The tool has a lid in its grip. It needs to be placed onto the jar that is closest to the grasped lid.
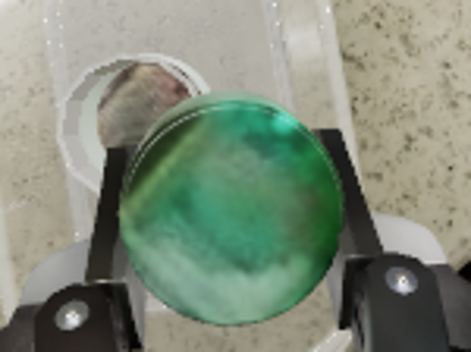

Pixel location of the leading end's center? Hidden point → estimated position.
(230, 188)
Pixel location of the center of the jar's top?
(131, 127)
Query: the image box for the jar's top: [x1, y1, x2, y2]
[56, 54, 204, 201]
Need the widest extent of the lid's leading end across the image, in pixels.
197 px
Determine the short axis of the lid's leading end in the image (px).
194 px
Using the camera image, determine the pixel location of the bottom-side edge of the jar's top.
(130, 201)
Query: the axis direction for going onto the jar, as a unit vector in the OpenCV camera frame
[-0.06, 0.05, 1.00]
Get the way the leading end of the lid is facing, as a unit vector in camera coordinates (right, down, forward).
[-0.08, -0.08, 0.99]
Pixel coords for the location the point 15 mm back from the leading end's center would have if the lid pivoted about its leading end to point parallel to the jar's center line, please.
(231, 201)
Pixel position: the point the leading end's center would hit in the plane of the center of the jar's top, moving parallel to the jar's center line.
(229, 176)
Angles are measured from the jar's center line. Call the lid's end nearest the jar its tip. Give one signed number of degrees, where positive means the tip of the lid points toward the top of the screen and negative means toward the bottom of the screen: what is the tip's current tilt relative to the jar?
7
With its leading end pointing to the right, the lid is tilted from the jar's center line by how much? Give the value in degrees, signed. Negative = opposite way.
-2
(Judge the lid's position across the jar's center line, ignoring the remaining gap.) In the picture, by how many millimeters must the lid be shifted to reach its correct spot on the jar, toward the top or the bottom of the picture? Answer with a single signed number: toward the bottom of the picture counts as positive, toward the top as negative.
-12.2 mm
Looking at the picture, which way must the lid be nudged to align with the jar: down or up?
Up
